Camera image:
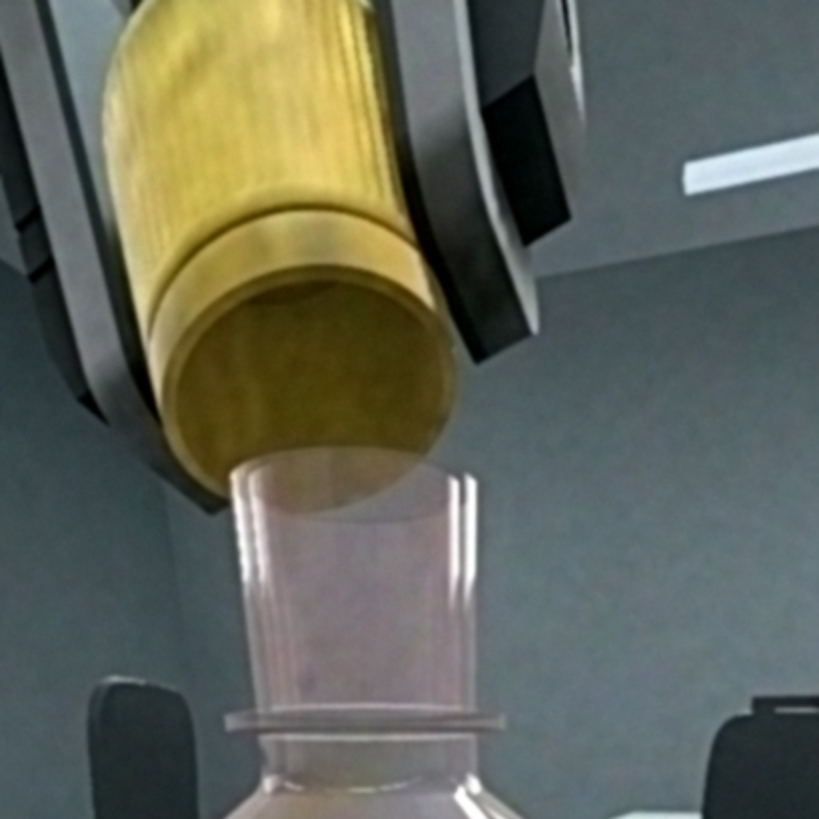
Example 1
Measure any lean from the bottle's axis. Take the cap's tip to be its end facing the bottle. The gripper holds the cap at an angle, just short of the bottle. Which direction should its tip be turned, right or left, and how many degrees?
Left, 9 degrees

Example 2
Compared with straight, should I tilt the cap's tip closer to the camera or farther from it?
Farther from the camera.

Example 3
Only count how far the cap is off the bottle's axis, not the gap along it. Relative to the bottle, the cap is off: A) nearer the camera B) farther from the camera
B

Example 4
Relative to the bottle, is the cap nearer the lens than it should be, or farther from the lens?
Farther

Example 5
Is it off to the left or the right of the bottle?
left
